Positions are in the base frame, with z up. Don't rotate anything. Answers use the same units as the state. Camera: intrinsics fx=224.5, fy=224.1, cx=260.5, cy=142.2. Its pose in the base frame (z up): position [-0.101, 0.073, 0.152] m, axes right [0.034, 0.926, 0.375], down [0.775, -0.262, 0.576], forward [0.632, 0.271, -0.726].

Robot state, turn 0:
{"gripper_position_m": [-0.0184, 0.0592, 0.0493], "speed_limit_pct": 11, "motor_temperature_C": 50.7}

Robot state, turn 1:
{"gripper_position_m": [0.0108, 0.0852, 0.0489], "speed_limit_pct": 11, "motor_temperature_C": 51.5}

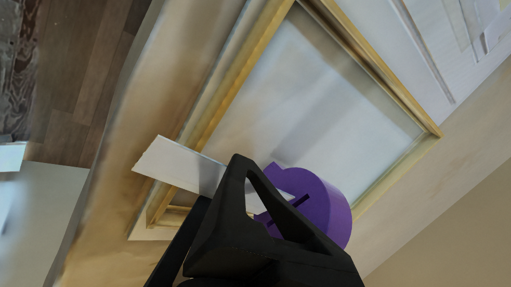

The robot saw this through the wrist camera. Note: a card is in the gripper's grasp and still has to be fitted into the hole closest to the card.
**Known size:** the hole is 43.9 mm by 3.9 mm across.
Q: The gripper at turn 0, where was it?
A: [-0.0184, 0.0592, 0.0493]

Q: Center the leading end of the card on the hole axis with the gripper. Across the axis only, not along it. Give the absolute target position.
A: [0.0108, 0.0852, 0.0497]

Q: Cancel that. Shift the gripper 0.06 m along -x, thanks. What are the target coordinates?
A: [-0.0492, 0.0852, 0.0489]
